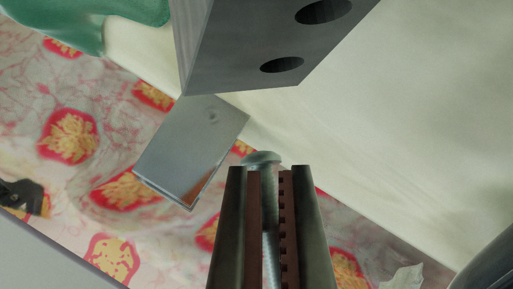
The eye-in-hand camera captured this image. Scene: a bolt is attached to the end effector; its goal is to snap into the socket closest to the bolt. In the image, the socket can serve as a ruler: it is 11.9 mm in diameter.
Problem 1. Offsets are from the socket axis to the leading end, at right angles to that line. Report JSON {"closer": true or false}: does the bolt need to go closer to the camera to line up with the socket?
{"closer": true}

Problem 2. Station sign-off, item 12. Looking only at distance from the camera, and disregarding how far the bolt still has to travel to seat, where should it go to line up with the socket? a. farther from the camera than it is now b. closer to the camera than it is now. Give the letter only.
b

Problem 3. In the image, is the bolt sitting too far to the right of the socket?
No

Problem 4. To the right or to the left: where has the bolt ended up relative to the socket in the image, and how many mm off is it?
To the left, 9.9 mm
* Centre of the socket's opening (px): (282, 65)
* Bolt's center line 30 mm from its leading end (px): (276, 268)
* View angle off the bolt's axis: 79°
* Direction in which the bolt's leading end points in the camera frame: [-0.15, -0.97, 0.20]
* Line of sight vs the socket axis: 72°
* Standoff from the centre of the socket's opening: 0.0213 m
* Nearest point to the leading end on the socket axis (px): (296, 144)
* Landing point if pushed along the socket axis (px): (245, 75)
